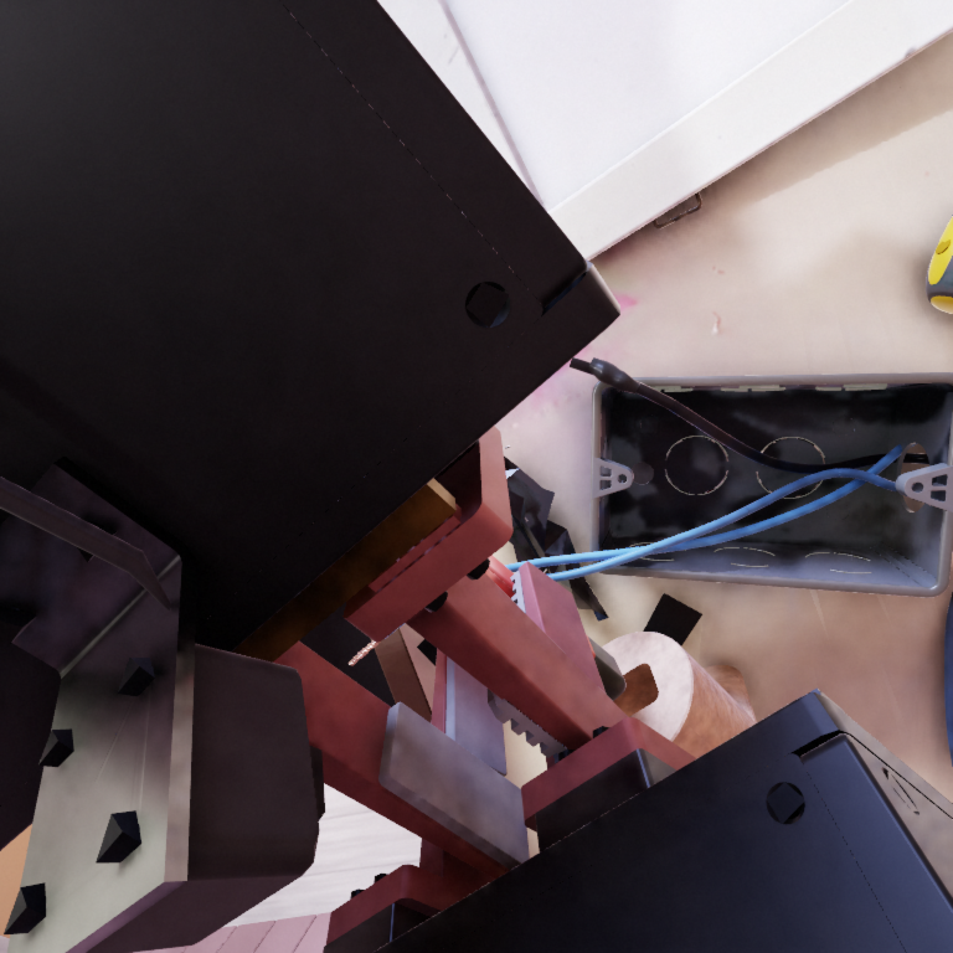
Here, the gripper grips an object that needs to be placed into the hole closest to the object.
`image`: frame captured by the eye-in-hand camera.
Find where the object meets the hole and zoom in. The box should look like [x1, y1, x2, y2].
[480, 630, 720, 870]
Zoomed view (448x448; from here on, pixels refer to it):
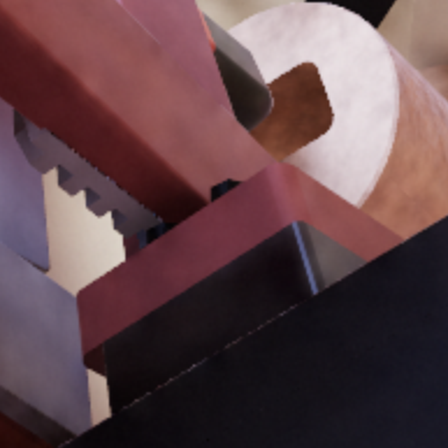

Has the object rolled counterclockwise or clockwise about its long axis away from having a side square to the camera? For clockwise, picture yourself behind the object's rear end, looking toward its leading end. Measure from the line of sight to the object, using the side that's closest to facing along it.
Clockwise

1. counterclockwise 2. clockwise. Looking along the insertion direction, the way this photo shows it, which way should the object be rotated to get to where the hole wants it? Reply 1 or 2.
2

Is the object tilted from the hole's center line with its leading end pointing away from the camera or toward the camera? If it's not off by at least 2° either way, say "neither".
Toward

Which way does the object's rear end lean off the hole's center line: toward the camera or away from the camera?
Away

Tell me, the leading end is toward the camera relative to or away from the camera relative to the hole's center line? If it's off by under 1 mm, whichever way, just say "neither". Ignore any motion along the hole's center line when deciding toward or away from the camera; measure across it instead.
Toward

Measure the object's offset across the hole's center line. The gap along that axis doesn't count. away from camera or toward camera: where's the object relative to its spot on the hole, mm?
toward camera, 7.5 mm
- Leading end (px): (216, 130)
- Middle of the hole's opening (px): (264, 126)
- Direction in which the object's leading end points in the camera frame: [0.73, 0.64, 0.24]
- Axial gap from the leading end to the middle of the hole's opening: 14.3 mm
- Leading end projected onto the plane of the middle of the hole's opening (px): (267, 175)
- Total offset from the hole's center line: 9.5 mm
